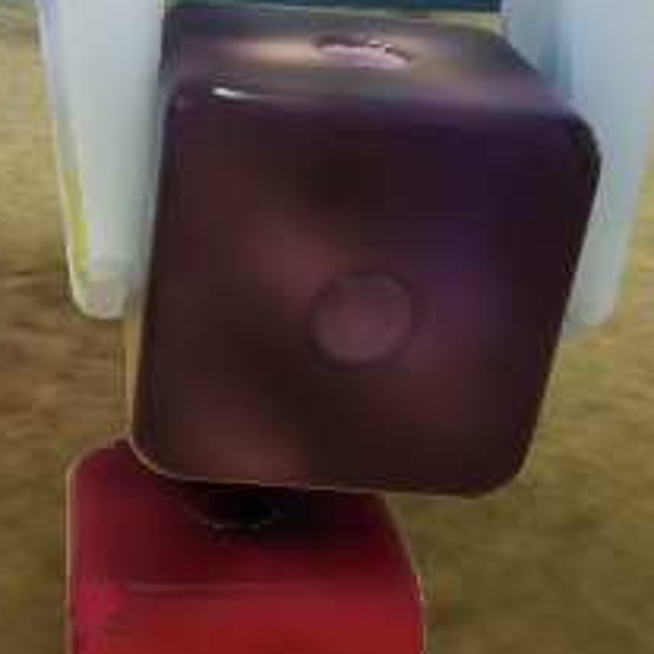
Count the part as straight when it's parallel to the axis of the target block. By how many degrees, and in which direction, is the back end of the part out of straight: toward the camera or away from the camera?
2°, toward the camera
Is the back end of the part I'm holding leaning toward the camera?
Yes.
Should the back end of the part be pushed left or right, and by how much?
Left, 5°
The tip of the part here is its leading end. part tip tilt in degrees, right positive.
-5
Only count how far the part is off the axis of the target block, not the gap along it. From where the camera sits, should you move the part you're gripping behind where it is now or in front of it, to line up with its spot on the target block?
In front
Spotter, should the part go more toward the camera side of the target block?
Yes
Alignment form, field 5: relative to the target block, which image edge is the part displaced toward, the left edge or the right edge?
Right edge
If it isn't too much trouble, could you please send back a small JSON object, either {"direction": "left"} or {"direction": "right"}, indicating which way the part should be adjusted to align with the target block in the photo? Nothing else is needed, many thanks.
{"direction": "left"}
